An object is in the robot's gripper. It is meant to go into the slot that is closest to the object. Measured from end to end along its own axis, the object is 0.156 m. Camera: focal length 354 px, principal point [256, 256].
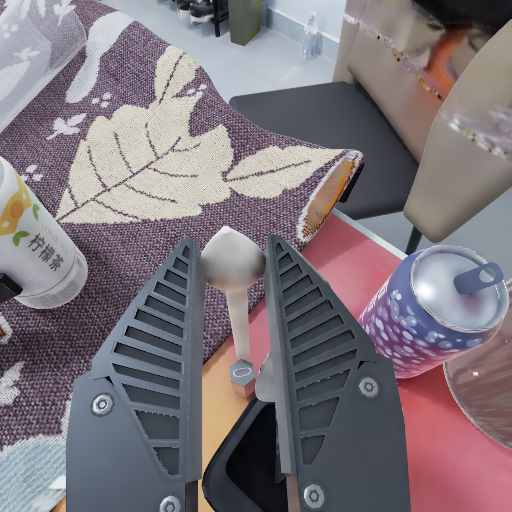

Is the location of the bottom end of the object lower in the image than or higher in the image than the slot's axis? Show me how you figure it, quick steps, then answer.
Bottom at [243, 356], slot at [242, 372]
Gap along the axis ≈ 3.8 mm
Pushed straight in, it lands at [243, 357]
Its miss has a component of 14.4 px up in the image
Scale that way ≈ 1.53 px/mm
Offset = 14.4 / 1.53 = 9.4 mm
=> higher
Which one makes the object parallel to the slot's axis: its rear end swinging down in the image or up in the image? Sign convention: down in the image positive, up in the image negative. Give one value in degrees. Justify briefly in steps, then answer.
Bottom at [243, 356]
50 mm back along its center line: [240, 334]
If it were straight, that would be at [241, 334]
The difference has a component of 0.2 px down in the image
At about 1.81 px/mm, that's 0.2 / 1.81 = 0.1 mm
Its rear end leans asin(0.1 / 50) = 0° that way
=> 0
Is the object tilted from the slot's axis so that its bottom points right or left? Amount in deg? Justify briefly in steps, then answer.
Bottom at [243, 356]
50 mm back along its center line: [240, 334]
If it were straight, that would be at [241, 334]
The difference has a component of 0.3 px left
At about 1.84 px/mm, that's 0.3 / 1.84 = 0.2 mm
Its rear end leans asin(0.2 / 50) = 0° that way
=> 0°
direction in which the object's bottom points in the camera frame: [0.00, 0.48, 0.88]
